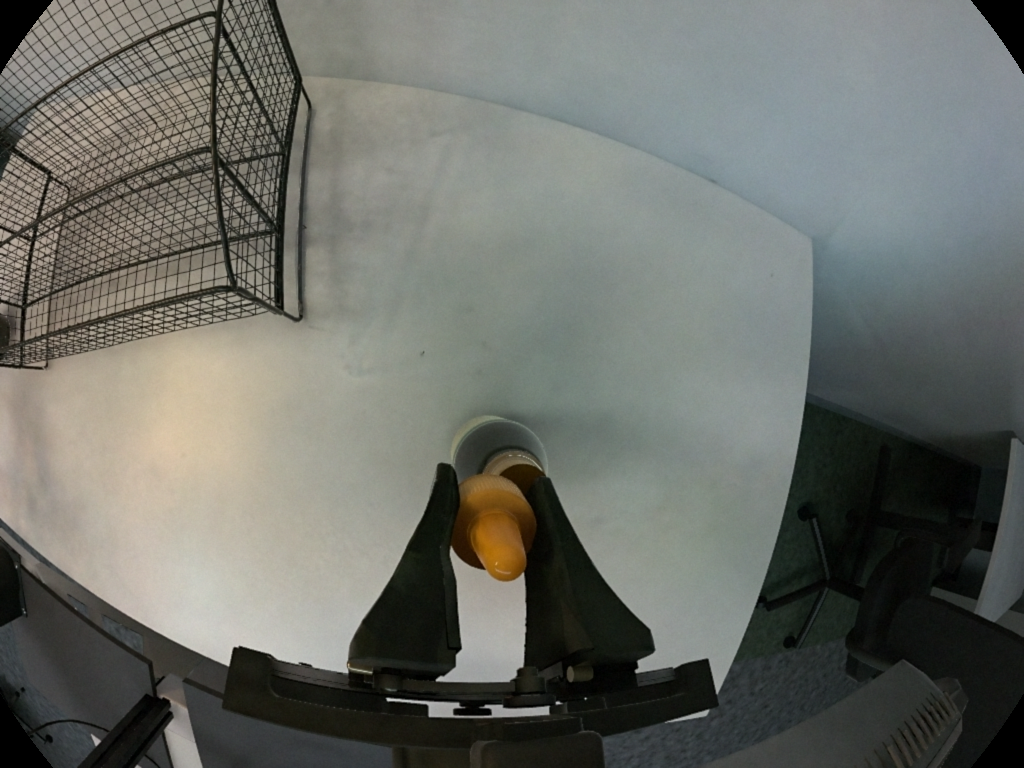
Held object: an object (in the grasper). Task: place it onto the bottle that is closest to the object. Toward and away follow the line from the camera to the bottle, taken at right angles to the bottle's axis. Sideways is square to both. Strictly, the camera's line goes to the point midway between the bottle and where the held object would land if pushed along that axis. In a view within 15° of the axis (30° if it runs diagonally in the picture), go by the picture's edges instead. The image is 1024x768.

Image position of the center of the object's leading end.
[485, 512]

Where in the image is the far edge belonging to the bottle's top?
[536, 516]

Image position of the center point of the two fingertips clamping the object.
[490, 484]

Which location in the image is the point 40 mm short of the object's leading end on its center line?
[504, 560]

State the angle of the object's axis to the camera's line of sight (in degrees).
21.7 degrees

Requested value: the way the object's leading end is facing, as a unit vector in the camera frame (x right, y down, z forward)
[-0.20, -0.04, 0.98]

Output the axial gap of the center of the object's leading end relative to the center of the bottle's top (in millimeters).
19.4 mm

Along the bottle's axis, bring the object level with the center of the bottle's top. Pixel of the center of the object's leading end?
[481, 500]

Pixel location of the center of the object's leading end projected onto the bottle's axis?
[531, 503]

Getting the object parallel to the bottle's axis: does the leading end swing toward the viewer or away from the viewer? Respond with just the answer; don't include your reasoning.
away

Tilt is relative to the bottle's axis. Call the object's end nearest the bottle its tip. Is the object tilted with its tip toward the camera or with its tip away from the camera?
It's tilted 5.4° with its tip toward the camera.

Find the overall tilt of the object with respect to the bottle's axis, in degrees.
5.4 degrees
